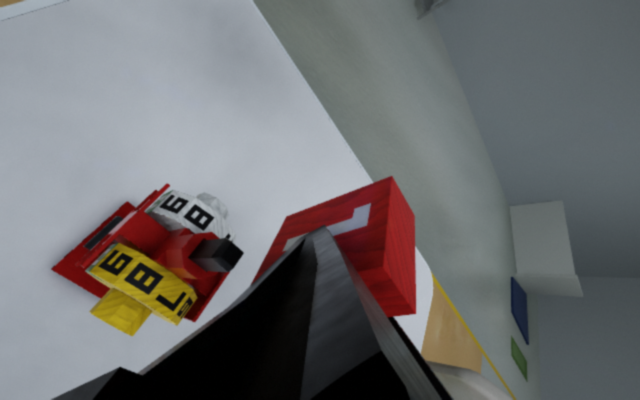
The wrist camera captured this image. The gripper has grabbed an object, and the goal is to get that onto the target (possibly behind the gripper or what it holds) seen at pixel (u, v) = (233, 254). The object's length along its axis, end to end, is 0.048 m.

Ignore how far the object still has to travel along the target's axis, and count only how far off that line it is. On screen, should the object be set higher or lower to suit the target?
higher
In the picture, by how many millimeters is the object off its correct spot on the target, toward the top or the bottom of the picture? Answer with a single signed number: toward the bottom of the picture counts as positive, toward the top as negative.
+5.4 mm
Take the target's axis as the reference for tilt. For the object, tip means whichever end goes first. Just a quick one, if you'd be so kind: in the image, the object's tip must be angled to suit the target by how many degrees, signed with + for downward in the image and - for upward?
-12°
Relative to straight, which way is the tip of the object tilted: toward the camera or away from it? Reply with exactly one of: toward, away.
toward
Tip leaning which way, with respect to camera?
Toward the camera.
